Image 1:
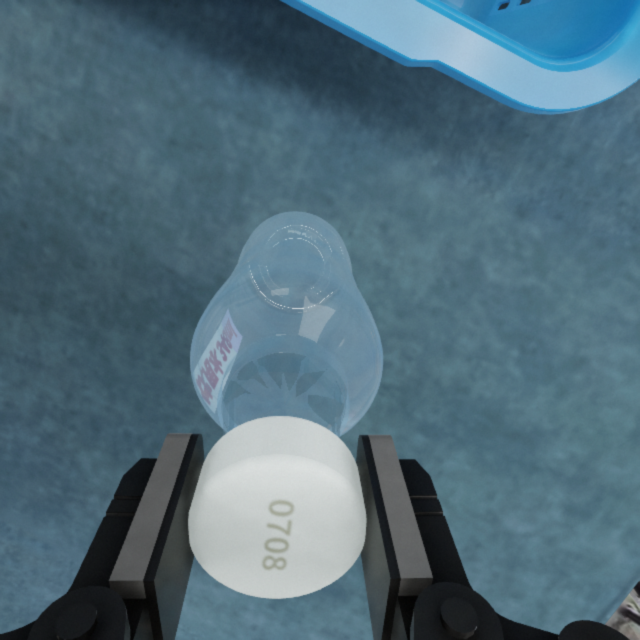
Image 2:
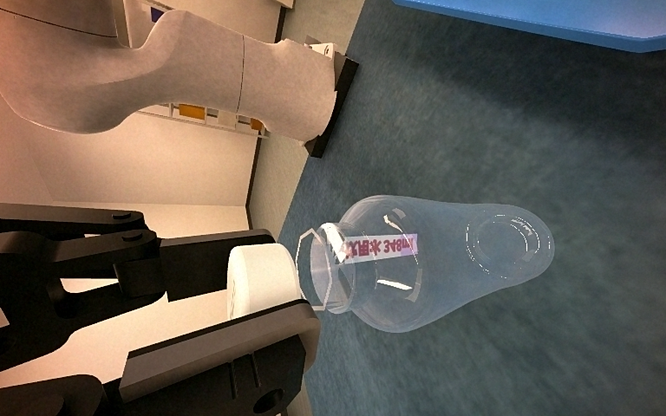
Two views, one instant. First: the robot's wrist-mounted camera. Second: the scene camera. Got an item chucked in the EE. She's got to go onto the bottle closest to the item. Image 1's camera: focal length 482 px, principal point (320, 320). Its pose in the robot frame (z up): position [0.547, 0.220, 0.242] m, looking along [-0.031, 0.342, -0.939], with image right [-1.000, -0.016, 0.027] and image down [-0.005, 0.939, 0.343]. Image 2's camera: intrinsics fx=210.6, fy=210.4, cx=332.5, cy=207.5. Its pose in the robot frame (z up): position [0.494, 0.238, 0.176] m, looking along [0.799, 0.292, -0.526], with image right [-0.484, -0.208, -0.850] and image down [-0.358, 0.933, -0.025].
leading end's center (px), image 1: (280, 480)
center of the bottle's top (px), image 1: (282, 425)
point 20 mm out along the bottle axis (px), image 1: (277, 479)
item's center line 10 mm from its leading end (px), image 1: (279, 512)
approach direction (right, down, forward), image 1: [-0.03, -0.34, 0.94]
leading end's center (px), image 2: (282, 293)
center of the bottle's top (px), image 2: (310, 269)
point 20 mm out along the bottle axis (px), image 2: (254, 277)
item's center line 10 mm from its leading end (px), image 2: (253, 299)
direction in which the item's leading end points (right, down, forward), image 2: [0.84, 0.01, 0.54]
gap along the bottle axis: 0.94 cm
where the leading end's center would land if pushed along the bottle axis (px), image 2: (306, 288)
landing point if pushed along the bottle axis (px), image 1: (282, 455)
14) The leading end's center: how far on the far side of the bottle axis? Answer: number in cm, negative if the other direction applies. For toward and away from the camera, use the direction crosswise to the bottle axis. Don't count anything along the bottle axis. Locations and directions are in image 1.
+0.88
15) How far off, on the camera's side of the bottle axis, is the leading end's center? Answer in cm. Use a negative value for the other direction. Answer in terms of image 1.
-0.88
